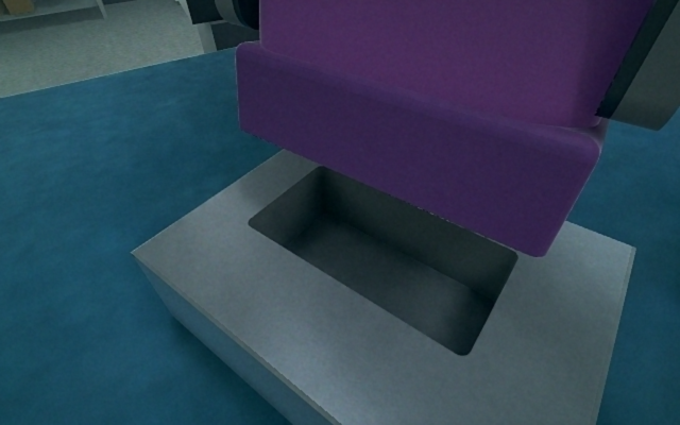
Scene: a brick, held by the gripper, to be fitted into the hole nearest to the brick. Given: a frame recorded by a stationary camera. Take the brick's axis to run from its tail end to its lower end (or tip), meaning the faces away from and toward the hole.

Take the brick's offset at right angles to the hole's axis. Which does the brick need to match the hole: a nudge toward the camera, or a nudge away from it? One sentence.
It needs a nudge away from the camera.
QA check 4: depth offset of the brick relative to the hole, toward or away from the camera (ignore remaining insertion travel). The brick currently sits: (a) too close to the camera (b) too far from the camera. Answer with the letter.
a
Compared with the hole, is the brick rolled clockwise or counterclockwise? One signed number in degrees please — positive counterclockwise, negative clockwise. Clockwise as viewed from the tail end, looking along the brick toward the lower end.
1
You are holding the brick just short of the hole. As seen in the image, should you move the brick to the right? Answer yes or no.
No
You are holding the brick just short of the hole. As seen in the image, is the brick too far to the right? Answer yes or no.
Yes
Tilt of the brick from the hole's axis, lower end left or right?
left
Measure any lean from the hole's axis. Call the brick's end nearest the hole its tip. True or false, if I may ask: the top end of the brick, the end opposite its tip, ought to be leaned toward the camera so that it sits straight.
True
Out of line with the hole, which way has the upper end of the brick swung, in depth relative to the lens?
Away from the lens
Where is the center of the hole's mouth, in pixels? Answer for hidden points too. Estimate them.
(375, 237)
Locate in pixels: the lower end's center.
(397, 155)
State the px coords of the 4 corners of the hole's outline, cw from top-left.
(244, 223), (320, 164), (520, 253), (466, 360)
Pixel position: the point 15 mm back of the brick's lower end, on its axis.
(412, 83)
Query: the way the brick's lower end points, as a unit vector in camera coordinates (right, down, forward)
[-0.10, 0.82, 0.56]
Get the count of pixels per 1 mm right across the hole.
3.6
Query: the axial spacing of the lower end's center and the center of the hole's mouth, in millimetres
30
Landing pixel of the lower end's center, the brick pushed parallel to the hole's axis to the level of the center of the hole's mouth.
(387, 245)
